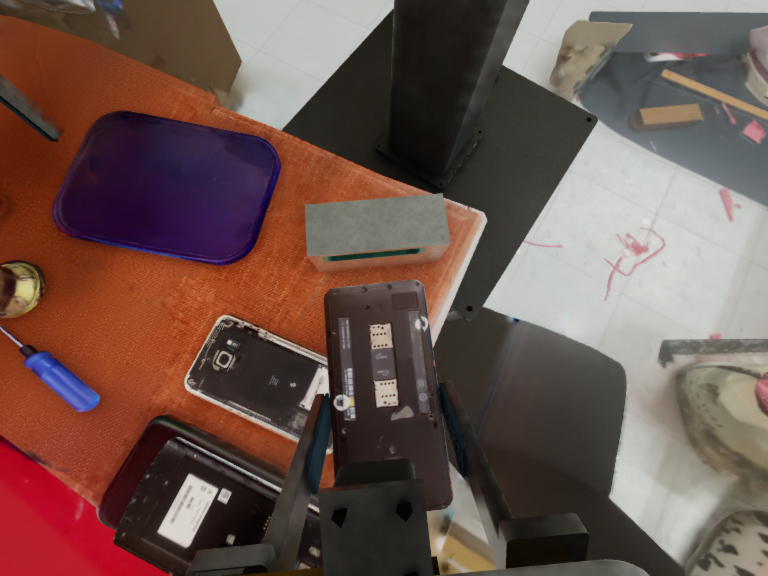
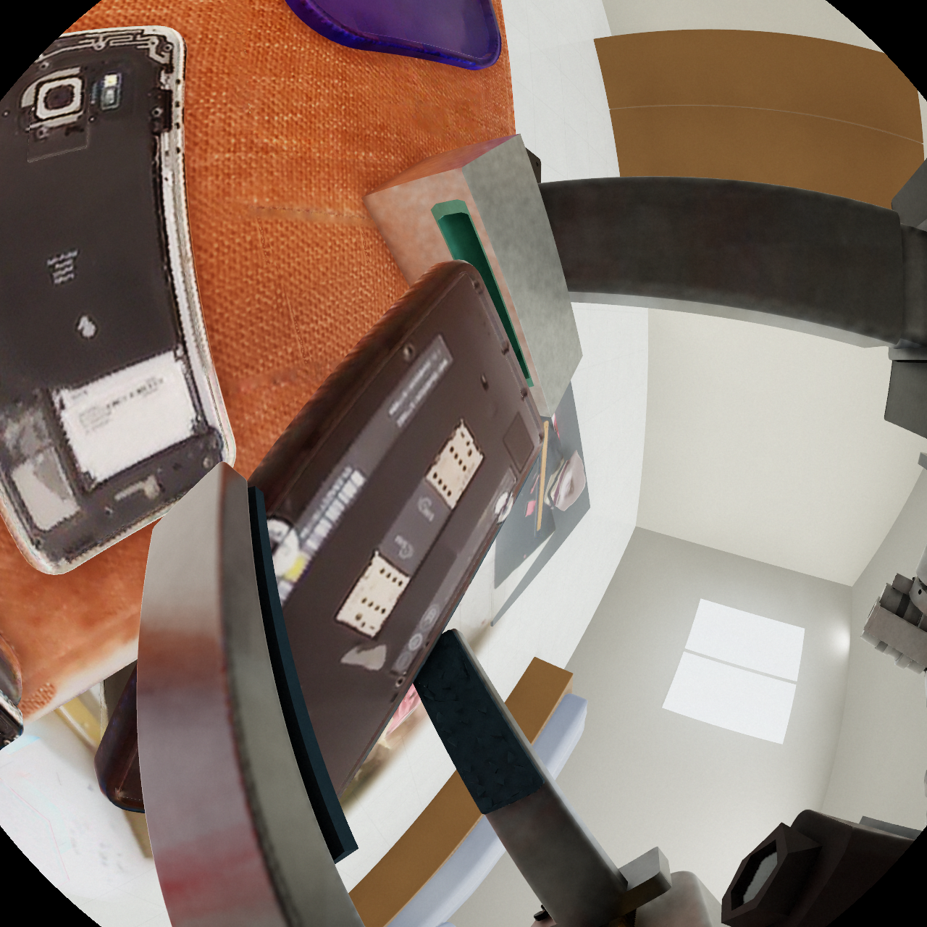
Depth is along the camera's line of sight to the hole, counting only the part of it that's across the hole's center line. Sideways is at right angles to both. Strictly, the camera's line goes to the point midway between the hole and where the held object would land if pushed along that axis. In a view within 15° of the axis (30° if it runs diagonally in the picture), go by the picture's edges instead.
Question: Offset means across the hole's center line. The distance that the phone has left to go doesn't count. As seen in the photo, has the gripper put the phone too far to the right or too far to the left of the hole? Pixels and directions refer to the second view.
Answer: It has put it too far to the right.

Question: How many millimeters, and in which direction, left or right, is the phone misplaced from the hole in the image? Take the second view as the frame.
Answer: 14 mm, right

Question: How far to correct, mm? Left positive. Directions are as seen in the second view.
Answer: 14 mm

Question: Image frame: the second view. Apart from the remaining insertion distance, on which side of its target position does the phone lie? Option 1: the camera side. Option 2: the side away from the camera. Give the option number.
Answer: 1

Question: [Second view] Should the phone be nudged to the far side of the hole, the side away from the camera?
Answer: Yes

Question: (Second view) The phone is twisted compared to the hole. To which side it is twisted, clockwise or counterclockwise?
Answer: Counterclockwise

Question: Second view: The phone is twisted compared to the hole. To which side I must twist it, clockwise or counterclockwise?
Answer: Clockwise

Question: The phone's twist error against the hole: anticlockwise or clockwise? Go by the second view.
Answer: The twist error is anticlockwise.
